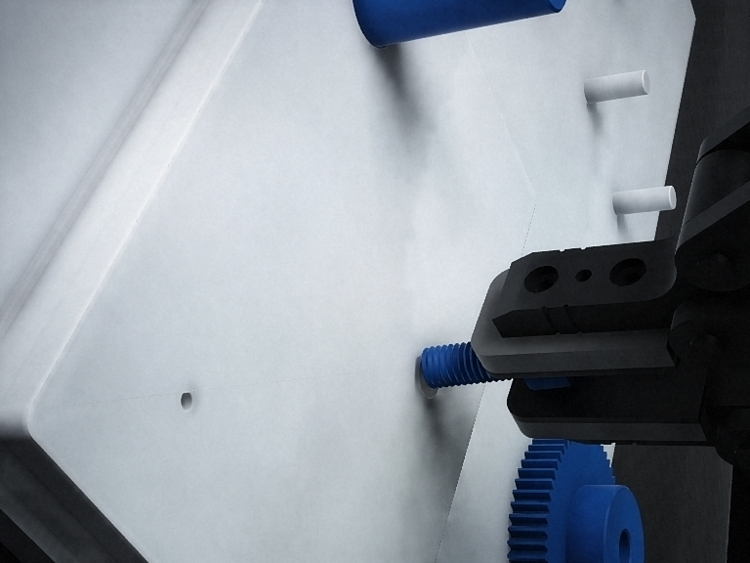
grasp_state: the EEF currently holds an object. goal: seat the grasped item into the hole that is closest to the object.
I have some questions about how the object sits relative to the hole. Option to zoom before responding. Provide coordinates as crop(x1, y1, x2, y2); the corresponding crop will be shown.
crop(380, 320, 510, 450)
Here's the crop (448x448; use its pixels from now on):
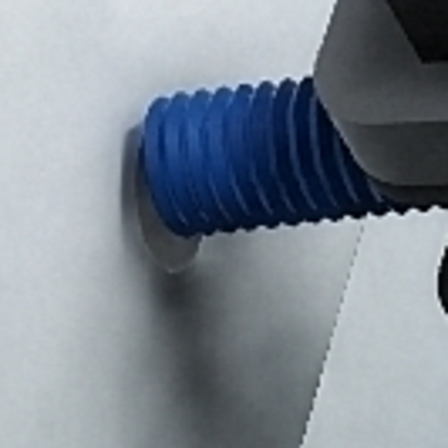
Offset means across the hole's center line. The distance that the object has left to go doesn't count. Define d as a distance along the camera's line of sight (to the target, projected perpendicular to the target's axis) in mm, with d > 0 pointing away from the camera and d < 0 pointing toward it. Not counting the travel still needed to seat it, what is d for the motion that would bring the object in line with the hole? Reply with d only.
3.5
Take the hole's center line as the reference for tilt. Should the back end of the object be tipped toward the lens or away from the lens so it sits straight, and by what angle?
Toward the lens, 4°
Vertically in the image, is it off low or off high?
High
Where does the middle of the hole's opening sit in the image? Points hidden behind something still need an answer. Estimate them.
(173, 191)
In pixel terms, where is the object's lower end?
(171, 166)
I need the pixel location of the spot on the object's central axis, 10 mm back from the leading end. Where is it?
(337, 146)
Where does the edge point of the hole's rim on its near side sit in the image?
(138, 193)
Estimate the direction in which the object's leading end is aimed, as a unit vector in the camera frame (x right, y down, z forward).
[-0.90, 0.14, 0.41]
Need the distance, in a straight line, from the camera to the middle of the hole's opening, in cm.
24.7 cm
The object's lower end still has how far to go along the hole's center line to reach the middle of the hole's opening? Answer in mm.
1.7 mm
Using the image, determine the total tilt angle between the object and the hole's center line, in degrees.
5°
